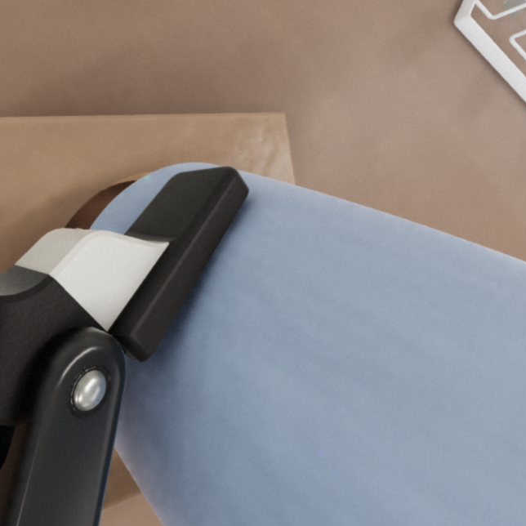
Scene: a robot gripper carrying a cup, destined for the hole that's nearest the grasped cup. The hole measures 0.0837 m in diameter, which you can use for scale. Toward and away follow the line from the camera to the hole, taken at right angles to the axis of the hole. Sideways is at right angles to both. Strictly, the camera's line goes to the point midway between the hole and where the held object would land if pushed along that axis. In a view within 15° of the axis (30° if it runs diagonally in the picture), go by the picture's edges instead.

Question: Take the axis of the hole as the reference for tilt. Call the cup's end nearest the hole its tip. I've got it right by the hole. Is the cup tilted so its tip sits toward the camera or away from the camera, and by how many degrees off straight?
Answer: Tip toward the camera, 16°

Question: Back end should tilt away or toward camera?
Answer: toward

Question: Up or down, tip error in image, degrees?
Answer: Up 4°
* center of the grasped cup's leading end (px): (188, 283)
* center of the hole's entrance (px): (163, 284)
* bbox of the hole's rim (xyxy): [39, 171, 261, 419]
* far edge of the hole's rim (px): (252, 332)
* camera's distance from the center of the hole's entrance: 15.1 cm
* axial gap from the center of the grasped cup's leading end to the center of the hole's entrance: 21.0 mm
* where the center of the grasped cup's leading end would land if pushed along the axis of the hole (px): (169, 274)
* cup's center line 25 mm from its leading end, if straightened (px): (218, 297)
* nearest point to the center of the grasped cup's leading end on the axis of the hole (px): (180, 294)
